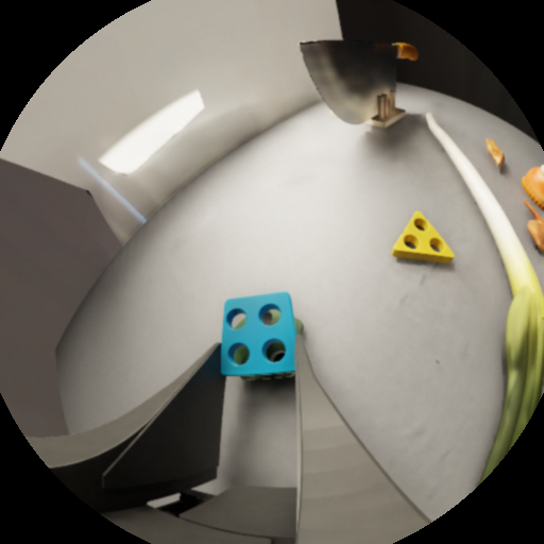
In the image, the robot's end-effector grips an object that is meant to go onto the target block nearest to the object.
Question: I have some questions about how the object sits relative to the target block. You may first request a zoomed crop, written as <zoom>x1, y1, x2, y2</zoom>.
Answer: <zoom>190, 260, 340, 410</zoom>
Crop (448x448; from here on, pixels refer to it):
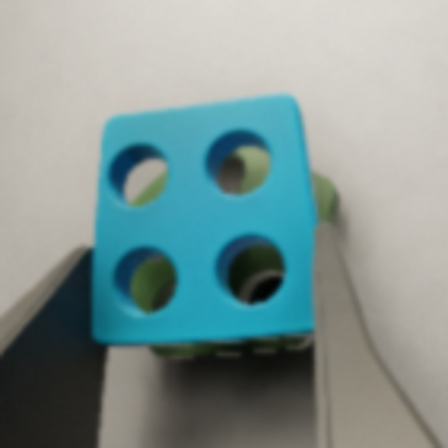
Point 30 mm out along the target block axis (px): (161, 213)
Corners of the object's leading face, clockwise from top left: (106, 133), (307, 103), (334, 332), (108, 347)
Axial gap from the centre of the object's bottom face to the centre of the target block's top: 11 mm
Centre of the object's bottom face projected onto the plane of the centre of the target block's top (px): (226, 237)
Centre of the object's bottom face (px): (209, 226)
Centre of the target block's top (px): (219, 246)
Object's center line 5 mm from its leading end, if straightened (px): (200, 221)
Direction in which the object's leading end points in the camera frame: [0.21, 0.48, 0.85]
